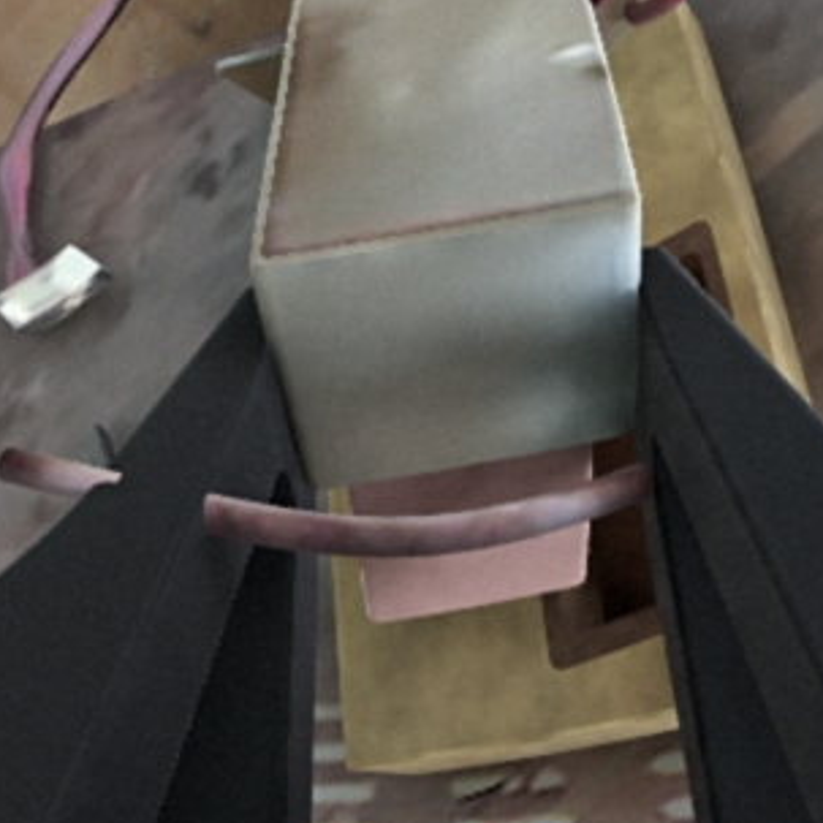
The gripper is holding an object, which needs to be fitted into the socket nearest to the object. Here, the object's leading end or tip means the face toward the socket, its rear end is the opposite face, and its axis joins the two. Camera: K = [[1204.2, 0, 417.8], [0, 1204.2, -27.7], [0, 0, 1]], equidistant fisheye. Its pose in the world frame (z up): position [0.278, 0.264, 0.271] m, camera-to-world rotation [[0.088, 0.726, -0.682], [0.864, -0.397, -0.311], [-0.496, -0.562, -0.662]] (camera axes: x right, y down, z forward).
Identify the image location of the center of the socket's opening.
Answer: (636, 439)
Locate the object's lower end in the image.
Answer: (472, 468)
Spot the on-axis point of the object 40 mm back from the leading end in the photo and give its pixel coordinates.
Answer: (430, 173)
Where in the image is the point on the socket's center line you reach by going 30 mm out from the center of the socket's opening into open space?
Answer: (516, 353)
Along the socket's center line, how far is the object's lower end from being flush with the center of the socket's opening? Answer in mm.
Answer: 10 mm
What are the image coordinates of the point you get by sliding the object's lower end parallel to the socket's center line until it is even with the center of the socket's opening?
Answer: (512, 488)
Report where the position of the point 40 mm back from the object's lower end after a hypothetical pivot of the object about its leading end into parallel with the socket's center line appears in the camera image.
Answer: (240, 341)
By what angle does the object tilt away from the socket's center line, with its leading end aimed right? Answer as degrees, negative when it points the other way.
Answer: -21
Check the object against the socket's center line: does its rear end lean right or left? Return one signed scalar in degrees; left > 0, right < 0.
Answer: -21
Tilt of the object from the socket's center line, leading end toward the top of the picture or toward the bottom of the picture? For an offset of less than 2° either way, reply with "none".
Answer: down
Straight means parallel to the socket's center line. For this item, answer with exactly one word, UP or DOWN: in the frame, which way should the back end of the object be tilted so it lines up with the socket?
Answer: DOWN
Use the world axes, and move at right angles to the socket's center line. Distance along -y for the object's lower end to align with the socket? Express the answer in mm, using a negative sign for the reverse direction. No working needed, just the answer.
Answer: -15
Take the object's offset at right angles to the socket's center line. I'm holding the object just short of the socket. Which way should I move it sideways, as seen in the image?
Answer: Right.
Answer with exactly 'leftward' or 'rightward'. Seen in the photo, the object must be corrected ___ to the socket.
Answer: rightward
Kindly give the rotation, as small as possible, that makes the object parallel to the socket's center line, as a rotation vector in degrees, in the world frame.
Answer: [24, 20, 0]
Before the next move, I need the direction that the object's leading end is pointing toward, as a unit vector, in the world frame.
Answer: [0.33, -0.39, -0.86]
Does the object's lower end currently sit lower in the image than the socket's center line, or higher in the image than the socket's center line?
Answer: lower
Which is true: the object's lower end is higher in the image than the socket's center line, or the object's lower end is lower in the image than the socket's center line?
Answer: lower
